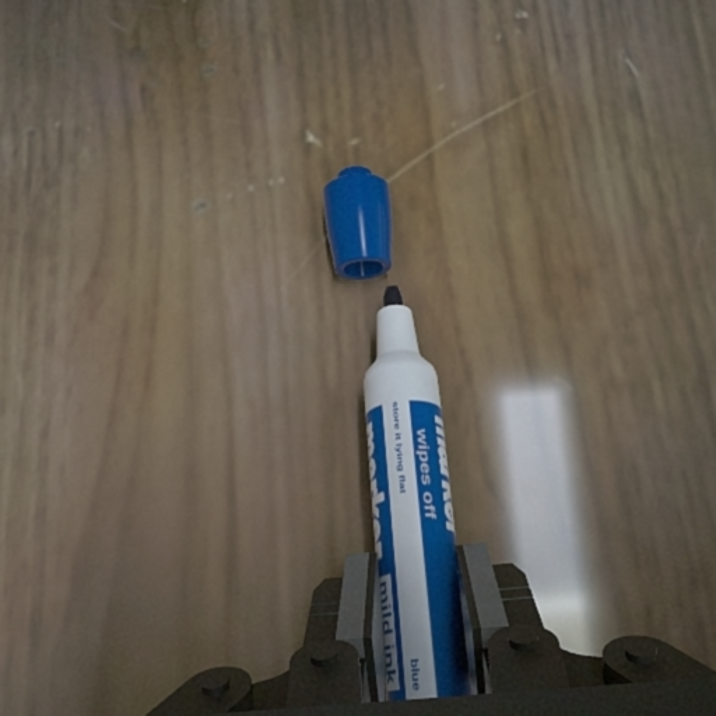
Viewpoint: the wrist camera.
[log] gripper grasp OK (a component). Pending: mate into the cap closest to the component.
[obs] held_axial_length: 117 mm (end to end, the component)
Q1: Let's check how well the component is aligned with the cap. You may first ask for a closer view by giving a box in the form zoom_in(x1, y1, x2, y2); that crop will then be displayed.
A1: zoom_in(270, 170, 520, 420)
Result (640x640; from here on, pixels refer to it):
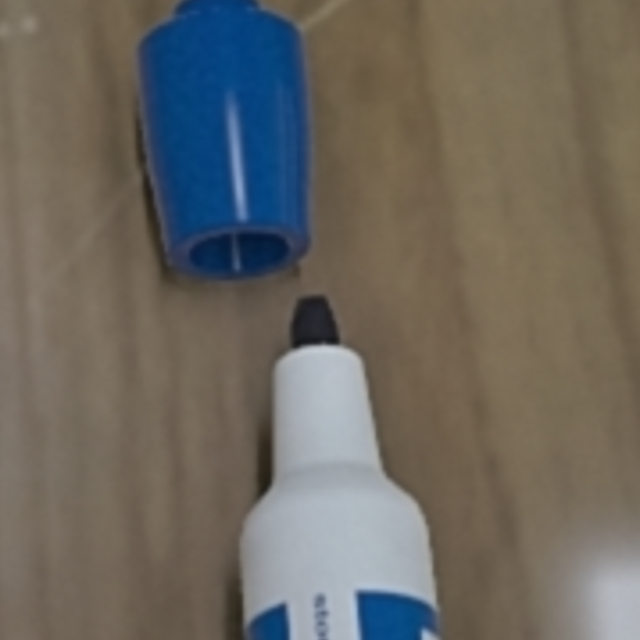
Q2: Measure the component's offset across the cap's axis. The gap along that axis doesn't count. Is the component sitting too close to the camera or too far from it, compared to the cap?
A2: Too close
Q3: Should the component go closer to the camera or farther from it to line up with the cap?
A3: Farther
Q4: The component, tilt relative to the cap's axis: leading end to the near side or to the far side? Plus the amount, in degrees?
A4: far side, 8 degrees
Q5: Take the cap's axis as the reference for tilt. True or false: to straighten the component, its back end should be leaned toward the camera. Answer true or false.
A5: false
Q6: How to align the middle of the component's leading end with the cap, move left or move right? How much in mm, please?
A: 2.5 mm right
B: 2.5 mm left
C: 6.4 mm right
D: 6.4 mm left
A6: D
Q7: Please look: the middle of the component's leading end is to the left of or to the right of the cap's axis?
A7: right
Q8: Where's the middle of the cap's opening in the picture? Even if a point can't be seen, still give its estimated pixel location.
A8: (238, 253)
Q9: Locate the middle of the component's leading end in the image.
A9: (305, 291)
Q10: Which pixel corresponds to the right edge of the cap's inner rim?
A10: (290, 248)
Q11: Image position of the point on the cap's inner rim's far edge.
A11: (241, 272)
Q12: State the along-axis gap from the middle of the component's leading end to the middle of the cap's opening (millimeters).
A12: 7.0 mm
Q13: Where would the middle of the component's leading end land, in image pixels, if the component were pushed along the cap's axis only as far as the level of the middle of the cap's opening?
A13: (299, 227)
